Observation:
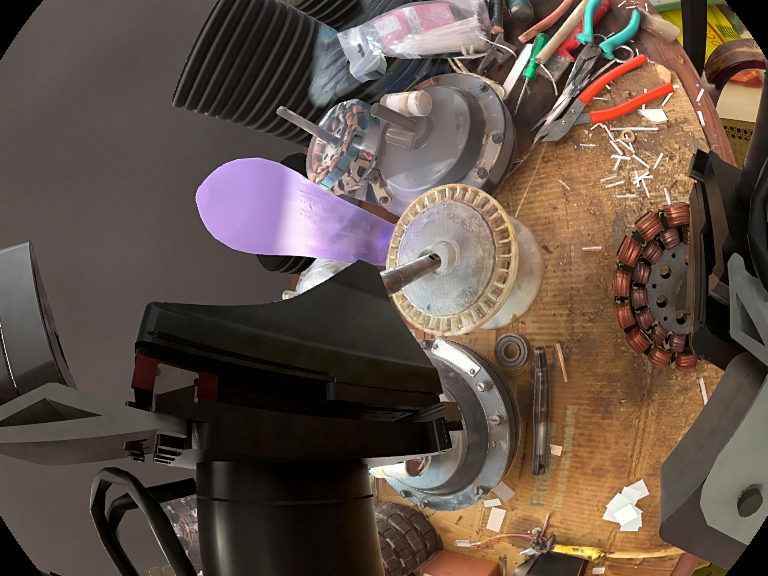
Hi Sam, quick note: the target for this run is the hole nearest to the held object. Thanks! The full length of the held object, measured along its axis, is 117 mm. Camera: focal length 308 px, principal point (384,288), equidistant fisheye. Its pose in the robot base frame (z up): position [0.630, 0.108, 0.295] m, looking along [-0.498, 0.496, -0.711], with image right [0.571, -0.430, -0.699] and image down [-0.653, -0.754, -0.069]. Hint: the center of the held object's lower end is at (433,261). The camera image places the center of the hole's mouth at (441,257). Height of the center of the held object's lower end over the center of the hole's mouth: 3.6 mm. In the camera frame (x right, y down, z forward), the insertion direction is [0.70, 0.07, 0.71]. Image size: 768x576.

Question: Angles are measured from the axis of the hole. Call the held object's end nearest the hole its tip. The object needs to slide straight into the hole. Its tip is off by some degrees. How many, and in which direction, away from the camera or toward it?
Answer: 17 degrees, away from the camera.
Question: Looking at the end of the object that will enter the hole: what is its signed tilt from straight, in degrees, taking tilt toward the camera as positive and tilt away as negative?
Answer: -17°
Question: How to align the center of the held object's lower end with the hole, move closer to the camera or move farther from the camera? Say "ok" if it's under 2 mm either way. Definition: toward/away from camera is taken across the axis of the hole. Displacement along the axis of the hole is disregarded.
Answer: Closer
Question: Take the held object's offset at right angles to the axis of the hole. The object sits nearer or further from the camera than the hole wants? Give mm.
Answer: Further, 4.5 mm.
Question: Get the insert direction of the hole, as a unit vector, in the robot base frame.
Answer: [0.00, 0.00, -1.00]
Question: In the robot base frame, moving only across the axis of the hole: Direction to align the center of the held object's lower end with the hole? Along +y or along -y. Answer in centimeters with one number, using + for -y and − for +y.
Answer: 0.11
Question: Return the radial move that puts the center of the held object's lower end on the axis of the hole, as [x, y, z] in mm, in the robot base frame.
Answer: [6.3, -1.1, 0.0]
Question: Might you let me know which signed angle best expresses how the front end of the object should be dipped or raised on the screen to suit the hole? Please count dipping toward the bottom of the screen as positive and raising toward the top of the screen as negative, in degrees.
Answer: +15°
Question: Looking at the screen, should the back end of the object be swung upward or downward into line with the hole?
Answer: upward
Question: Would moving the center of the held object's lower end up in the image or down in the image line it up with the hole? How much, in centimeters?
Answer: Up, 0.46 cm
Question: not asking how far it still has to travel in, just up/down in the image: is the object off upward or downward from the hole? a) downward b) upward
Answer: a
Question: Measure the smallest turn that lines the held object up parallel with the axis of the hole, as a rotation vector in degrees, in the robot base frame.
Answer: [-22, 3, 0]
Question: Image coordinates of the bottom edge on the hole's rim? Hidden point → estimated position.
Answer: (437,273)
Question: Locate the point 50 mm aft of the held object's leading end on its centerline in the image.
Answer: (405,274)
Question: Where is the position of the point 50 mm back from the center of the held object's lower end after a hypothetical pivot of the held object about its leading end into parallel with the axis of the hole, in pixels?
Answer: (391,251)
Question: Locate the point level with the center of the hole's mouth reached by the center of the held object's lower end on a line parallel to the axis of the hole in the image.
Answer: (436,261)
